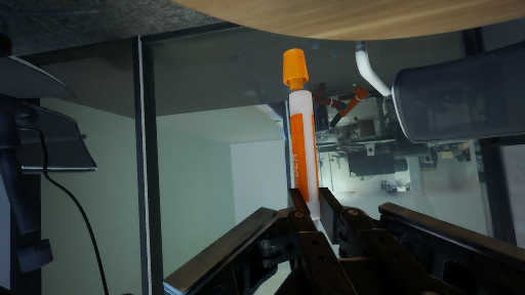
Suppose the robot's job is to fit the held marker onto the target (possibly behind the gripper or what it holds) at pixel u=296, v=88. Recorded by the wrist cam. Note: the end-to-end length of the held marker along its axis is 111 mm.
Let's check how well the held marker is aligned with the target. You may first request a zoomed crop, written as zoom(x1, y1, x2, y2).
zoom(240, 50, 350, 160)
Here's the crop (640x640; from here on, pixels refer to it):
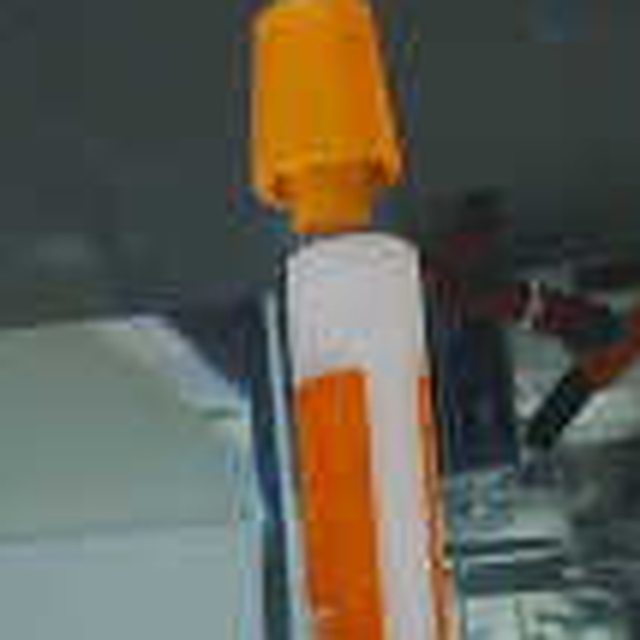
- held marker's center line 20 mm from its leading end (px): [361, 406]
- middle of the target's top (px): [331, 225]
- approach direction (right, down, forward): [-0.08, -0.99, 0.07]
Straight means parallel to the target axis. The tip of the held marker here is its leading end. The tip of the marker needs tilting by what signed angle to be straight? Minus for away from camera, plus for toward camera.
+5°
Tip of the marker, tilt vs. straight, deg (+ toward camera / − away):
-5°
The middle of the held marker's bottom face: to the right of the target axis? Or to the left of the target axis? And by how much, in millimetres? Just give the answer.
right, 2.1 mm
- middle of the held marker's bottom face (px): [350, 259]
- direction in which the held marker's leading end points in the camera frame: [-0.05, -0.99, 0.16]
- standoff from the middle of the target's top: 5.0 mm
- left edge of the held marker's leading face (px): [286, 267]
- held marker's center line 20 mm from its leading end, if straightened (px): [364, 408]
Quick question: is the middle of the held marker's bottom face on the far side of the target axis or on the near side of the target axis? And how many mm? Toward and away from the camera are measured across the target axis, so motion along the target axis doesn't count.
Hard to tell from this view: somewhere between 6.0 mm to the near side and 5.0 mm to the far side. A closer look or another angle would help.
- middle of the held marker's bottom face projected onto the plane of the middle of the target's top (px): [347, 222]
